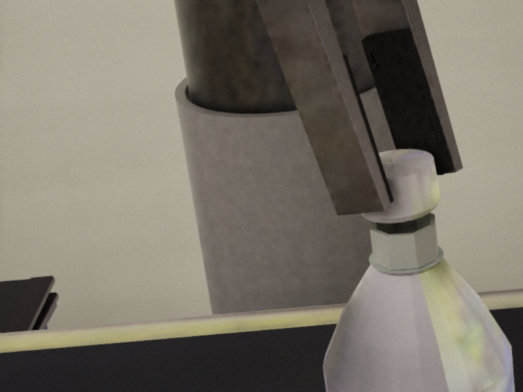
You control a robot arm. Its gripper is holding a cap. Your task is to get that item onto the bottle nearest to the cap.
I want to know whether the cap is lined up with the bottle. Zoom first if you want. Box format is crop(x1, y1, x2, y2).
crop(340, 160, 460, 280)
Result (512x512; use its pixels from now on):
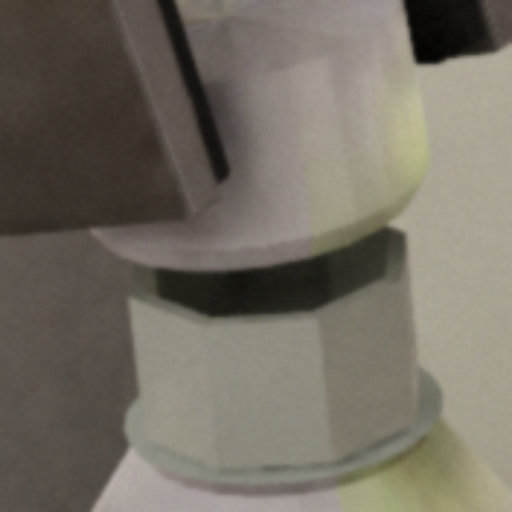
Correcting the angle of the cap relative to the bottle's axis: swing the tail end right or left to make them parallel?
right
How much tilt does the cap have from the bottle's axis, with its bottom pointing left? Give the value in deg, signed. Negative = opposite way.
-3
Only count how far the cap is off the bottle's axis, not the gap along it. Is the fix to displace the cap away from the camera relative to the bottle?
No
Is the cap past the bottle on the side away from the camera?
Yes
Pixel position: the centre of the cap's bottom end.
[255, 204]
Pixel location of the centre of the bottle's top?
[267, 263]
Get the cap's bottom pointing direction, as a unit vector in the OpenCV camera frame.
[0.18, 0.92, 0.35]
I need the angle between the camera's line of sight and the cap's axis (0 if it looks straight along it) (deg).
68 degrees
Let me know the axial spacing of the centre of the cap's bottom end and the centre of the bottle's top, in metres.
0.0034 m
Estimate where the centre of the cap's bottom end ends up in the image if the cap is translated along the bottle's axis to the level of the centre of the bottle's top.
[260, 243]
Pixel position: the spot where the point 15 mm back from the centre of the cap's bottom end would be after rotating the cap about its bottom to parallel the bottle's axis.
[237, 33]
